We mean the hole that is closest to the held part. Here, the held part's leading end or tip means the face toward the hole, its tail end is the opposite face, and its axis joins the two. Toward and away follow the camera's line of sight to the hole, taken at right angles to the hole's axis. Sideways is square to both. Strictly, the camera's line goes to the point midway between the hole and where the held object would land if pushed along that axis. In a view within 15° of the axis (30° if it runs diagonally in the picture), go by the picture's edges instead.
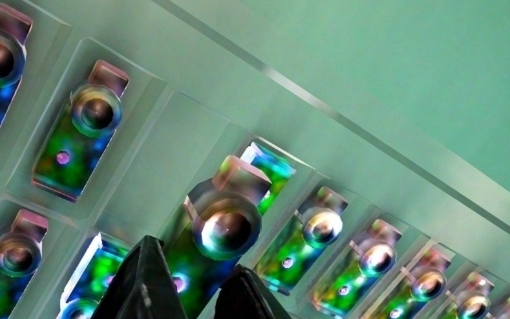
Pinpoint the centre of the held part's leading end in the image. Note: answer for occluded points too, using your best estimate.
(195, 236)

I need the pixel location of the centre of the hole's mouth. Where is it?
(169, 178)

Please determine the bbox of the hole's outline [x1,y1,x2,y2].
[92, 87, 248, 256]

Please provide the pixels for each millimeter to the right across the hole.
4.0

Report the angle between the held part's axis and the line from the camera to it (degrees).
34°

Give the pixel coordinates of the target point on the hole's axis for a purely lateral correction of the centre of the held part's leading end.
(210, 266)

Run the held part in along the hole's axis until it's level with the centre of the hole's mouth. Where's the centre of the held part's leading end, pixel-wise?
(156, 153)

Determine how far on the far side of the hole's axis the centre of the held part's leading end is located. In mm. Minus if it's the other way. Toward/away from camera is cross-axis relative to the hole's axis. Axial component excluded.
-8

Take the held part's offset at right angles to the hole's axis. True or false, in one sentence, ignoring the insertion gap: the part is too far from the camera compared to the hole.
False, it is not too far from the camera.

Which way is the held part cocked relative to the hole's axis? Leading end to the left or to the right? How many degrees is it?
0°
